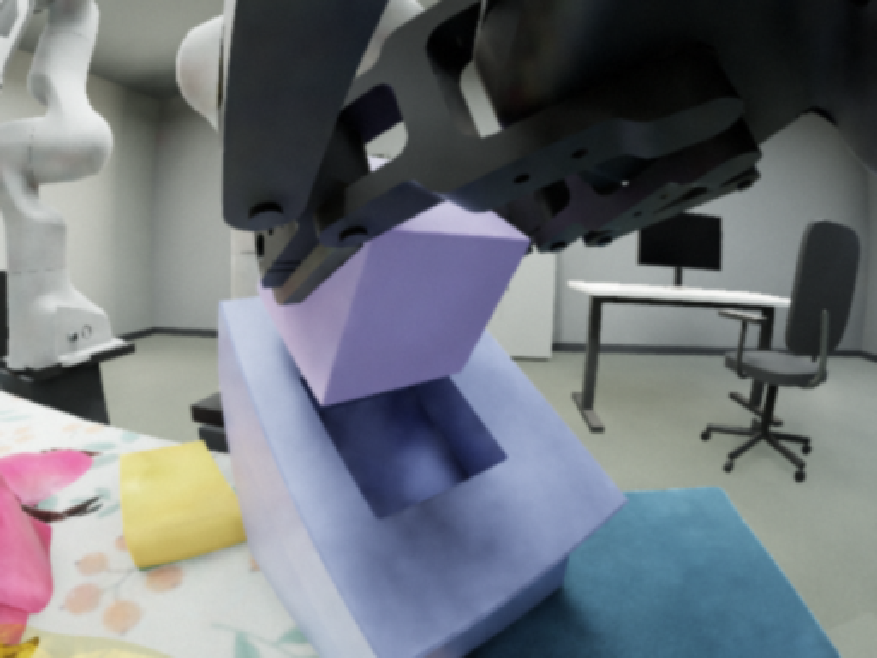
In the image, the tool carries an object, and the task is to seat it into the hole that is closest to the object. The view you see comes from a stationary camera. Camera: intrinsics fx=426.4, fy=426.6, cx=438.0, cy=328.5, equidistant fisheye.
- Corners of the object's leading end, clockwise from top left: [256, 290], [385, 283], [464, 374], [317, 408]
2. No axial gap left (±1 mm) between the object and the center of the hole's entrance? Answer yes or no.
No
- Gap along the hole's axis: 14.9 mm
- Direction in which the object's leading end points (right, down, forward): [-0.36, 0.77, 0.52]
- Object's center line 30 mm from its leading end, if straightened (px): [384, 254]
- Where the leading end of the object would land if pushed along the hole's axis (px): [348, 363]
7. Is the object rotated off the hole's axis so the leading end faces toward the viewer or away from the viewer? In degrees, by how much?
Toward, 5°
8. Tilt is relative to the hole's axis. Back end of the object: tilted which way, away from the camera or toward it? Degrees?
Away from the camera, 5°
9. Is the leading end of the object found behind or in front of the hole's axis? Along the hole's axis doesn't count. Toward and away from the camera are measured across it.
Behind
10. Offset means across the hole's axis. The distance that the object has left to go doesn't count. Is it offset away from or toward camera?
Away
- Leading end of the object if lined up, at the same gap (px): [421, 392]
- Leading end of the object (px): [358, 332]
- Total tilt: 5°
